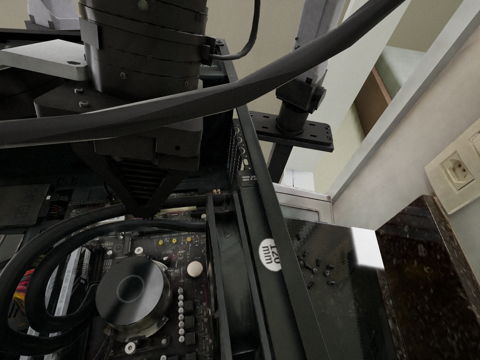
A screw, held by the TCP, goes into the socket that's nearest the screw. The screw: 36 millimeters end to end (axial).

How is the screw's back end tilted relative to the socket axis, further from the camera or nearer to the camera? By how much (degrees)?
Hard to tell from this view: somewhere between 35.0 degrees nearer and 20.0 degrees further. I'd look again from closer, or from another side.
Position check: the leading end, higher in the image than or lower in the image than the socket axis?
lower
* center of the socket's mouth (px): (207, 203)
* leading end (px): (196, 207)
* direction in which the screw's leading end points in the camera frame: [0.98, -0.08, 0.20]
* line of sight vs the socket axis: 87.0 degrees
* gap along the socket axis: 8.9 mm
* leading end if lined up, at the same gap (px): (196, 204)
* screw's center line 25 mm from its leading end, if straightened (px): (165, 210)
